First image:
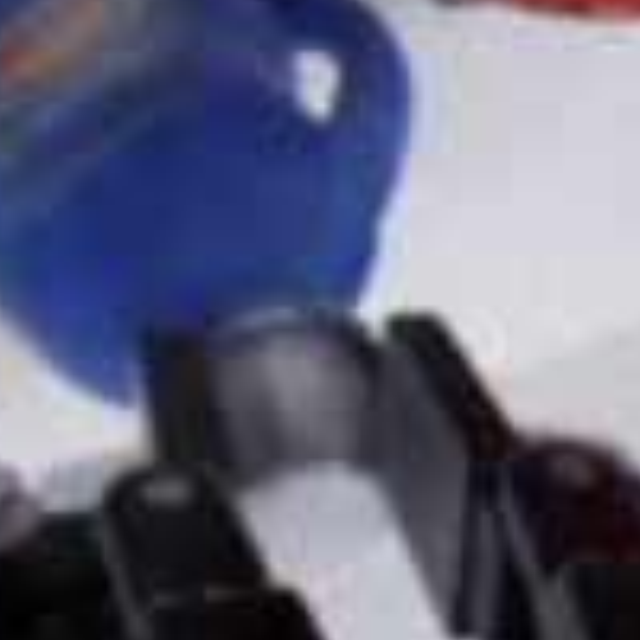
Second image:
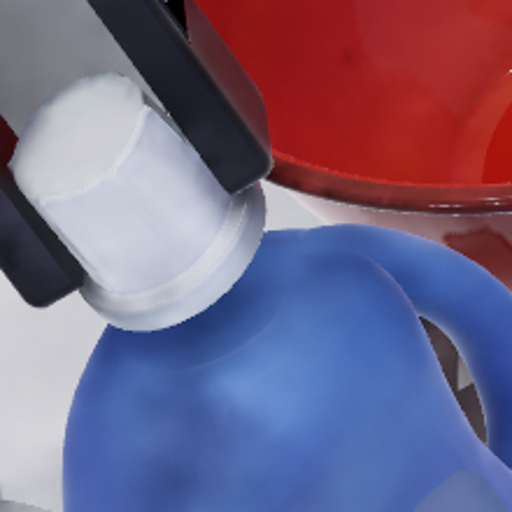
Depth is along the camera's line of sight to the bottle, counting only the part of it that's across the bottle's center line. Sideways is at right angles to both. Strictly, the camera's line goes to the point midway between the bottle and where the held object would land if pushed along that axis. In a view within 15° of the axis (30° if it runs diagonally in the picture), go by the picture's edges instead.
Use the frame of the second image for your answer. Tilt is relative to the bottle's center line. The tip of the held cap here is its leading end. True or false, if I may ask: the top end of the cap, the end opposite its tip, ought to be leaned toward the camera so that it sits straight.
False
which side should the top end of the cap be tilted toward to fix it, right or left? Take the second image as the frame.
right
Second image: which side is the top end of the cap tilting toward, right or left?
left
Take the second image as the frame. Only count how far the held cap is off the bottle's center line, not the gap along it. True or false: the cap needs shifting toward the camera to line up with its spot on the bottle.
False
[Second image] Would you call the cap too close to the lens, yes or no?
Yes
